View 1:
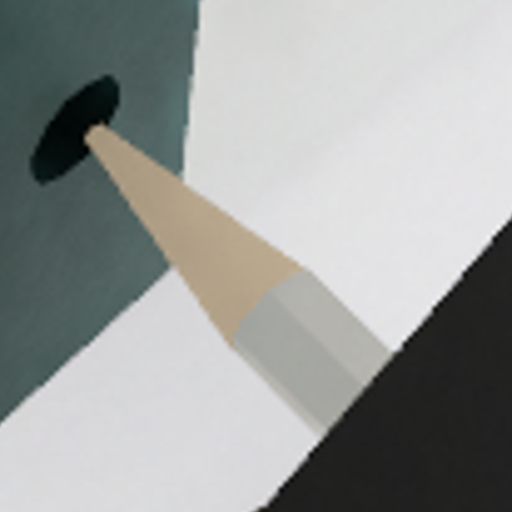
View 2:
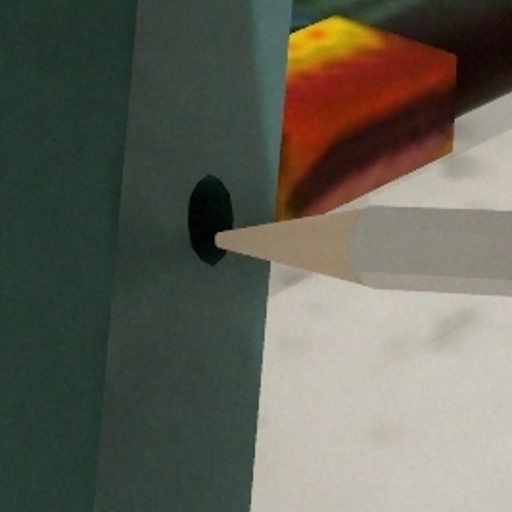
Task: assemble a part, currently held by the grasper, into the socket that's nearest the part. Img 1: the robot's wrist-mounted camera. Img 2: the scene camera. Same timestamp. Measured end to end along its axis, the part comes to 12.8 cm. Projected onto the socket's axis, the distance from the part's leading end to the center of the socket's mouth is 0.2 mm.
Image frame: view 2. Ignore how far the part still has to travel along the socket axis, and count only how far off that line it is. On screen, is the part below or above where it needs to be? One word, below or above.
below
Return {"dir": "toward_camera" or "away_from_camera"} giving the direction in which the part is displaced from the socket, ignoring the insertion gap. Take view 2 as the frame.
{"dir": "away_from_camera"}
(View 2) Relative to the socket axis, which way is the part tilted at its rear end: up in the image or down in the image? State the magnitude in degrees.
down, 2°
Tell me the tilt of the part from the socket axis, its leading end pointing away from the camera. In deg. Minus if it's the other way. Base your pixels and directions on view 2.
7
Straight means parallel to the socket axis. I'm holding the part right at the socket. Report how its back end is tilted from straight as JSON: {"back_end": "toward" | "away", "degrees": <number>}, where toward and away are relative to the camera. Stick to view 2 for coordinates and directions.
{"back_end": "toward", "degrees": 7}
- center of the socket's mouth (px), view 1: (75, 130)
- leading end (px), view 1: (94, 132)
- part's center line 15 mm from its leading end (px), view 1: (284, 323)
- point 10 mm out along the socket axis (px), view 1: (218, 240)
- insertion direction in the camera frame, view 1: [-0.79, -0.59, 0.17]
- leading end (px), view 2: (219, 239)
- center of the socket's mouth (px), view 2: (210, 220)
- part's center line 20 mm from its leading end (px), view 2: (438, 250)
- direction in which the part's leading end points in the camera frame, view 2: [-0.83, -0.08, 0.55]
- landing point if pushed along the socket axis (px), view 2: (217, 239)
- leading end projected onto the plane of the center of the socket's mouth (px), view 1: (91, 130)
